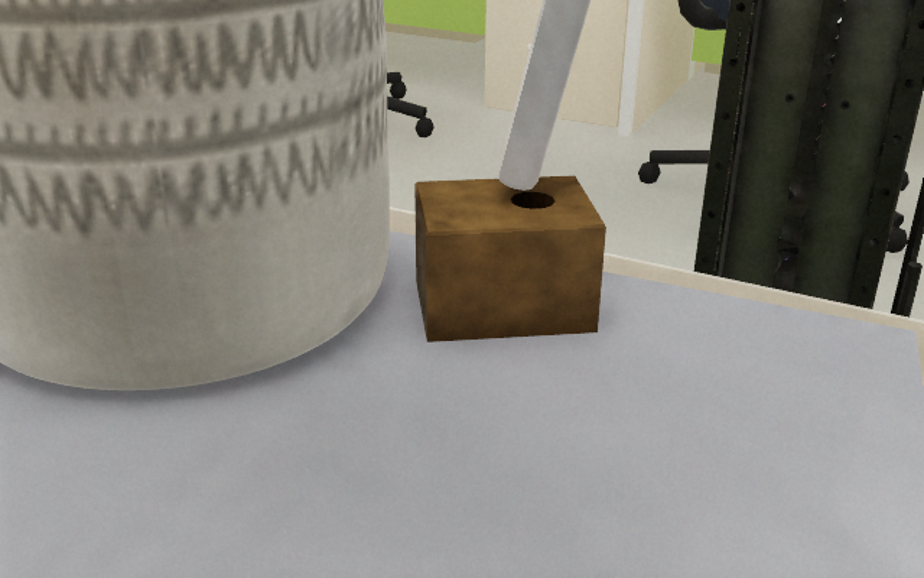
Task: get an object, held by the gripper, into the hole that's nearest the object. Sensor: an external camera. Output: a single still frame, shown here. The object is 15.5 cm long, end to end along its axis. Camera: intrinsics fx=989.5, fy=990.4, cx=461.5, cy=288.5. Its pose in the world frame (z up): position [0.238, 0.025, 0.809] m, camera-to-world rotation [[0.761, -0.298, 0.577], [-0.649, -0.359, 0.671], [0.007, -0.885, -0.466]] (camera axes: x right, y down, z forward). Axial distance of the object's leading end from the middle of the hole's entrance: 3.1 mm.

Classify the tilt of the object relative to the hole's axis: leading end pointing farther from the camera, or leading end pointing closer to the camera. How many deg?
farther, 3 degrees

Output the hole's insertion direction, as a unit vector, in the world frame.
[0.00, 0.00, -1.00]

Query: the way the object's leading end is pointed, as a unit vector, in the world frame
[-0.12, 0.19, -0.97]

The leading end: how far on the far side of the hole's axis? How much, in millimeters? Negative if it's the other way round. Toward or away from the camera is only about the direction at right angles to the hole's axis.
1

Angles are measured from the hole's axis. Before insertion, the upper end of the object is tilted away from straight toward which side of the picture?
Right

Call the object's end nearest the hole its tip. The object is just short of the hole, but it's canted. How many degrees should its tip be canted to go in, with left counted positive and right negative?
-13°
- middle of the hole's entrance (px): (532, 200)
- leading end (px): (515, 183)
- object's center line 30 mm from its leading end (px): (557, 32)
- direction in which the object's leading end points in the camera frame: [-0.22, 0.83, 0.51]
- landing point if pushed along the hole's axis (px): (515, 198)
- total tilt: 13 degrees
